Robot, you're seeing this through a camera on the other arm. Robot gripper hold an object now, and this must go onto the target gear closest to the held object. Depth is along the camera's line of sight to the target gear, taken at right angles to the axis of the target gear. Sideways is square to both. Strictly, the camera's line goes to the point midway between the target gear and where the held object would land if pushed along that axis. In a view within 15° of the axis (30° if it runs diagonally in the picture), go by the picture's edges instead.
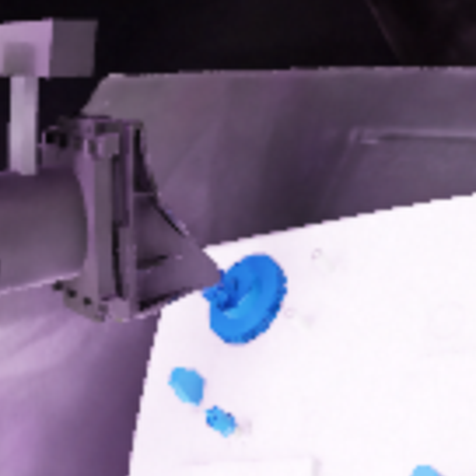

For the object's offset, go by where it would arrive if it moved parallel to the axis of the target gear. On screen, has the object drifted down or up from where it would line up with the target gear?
Down
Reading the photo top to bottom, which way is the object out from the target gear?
Toward the bottom
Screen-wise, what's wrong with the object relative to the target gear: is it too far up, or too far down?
It's too far down on the screen.
